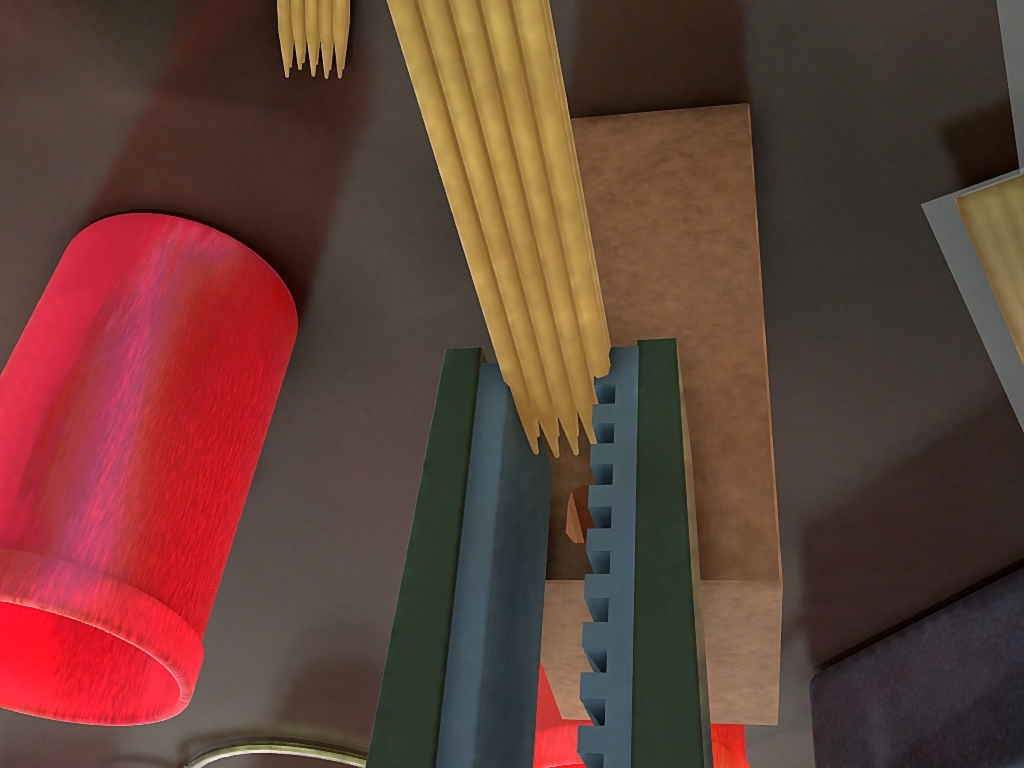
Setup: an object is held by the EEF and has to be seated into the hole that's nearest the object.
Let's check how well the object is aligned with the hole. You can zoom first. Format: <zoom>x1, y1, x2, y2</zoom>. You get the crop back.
<zoom>360, 170, 820, 630</zoom>
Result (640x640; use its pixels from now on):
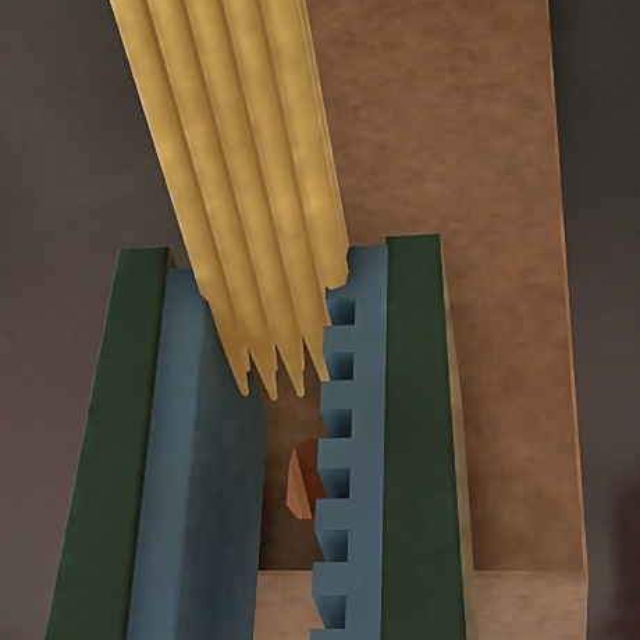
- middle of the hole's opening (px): (372, 477)
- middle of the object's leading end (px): (303, 386)
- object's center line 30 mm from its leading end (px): (230, 84)
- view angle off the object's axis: 37 deg
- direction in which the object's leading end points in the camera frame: [0.19, 0.63, 0.76]
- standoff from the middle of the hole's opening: 13.9 mm
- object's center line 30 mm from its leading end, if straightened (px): (235, 83)
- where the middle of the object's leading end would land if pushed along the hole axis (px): (325, 487)
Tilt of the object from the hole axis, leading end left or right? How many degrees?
right, 1 deg
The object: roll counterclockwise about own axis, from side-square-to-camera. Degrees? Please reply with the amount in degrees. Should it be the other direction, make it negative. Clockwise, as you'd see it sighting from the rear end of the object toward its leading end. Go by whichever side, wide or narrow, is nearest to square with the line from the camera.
-14
